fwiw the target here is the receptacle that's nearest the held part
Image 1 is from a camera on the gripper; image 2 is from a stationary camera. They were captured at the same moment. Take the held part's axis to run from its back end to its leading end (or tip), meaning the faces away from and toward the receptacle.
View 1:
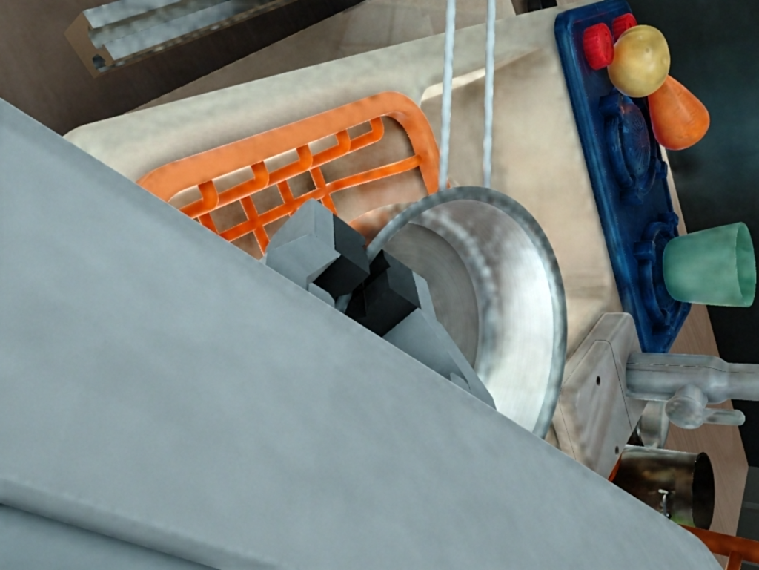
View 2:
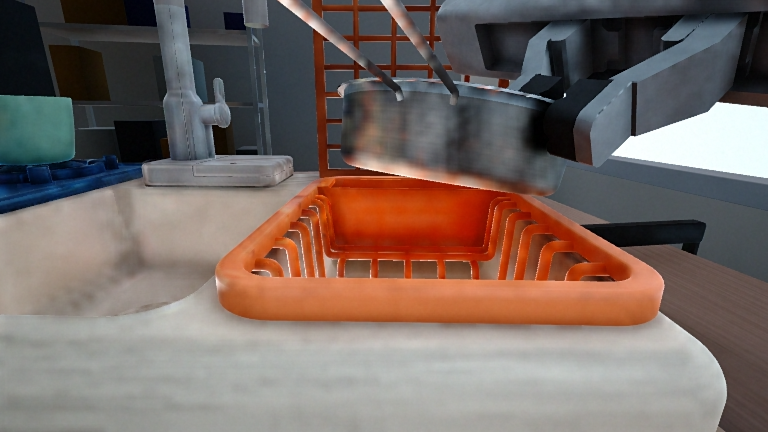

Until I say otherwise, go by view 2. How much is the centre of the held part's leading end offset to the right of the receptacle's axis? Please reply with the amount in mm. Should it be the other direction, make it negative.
11.1
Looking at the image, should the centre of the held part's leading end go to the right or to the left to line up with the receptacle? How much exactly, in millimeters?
Left, 11.1 mm
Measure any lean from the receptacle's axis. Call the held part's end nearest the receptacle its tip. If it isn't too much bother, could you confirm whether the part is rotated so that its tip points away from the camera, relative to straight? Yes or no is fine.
No
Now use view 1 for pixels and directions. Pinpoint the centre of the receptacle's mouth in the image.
[390, 353]
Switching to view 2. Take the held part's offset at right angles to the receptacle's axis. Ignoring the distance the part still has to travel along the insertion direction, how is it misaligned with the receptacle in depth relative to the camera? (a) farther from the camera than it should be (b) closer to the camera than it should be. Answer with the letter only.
b
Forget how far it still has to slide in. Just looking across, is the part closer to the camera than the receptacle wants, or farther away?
closer
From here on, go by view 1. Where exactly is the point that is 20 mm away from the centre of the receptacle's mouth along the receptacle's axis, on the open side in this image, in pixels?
[436, 355]
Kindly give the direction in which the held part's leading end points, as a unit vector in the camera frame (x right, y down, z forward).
[-0.65, -0.12, 0.75]
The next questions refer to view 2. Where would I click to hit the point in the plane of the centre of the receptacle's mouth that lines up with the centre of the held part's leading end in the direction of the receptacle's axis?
[441, 210]
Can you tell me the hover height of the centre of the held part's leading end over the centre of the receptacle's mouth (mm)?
14.0 mm
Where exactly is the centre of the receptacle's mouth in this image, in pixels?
[416, 206]
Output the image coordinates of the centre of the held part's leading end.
[442, 179]
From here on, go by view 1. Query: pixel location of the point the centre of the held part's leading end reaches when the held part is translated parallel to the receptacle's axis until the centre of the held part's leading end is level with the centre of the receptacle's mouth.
[363, 349]
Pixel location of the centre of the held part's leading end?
[395, 350]
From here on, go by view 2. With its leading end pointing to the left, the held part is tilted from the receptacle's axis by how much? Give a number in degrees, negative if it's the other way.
7
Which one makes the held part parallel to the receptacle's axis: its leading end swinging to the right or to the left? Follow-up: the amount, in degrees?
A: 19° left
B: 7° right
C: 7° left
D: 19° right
B
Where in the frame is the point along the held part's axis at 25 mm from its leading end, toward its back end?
[453, 119]
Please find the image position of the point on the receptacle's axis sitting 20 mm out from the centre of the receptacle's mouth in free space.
[418, 162]
